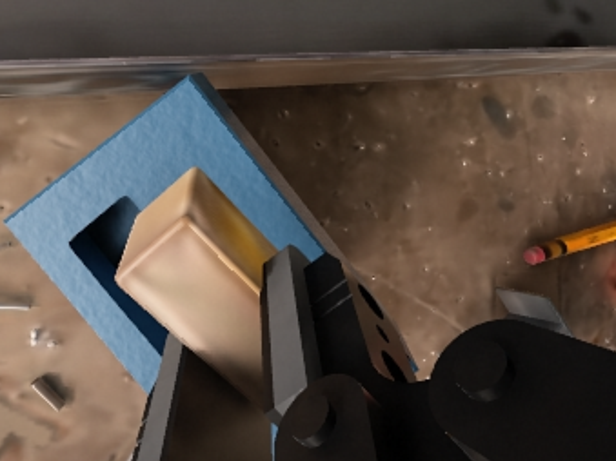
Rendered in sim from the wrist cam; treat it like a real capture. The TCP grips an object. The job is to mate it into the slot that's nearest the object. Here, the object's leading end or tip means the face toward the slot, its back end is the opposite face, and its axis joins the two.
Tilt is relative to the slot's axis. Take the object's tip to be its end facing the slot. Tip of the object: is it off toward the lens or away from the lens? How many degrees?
Toward the lens, 11.1°
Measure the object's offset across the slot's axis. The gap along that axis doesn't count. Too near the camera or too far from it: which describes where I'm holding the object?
Too near the camera.
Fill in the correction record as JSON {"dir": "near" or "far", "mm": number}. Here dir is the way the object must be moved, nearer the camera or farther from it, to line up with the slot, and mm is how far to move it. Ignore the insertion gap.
{"dir": "far", "mm": 23}
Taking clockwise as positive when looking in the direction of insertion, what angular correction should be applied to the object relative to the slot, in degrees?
2.5°
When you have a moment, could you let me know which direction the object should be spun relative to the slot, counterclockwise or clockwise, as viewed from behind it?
Clockwise
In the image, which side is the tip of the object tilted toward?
Left
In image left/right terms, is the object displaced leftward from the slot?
No
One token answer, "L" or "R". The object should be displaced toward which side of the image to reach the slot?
L
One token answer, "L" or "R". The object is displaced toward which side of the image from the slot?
R
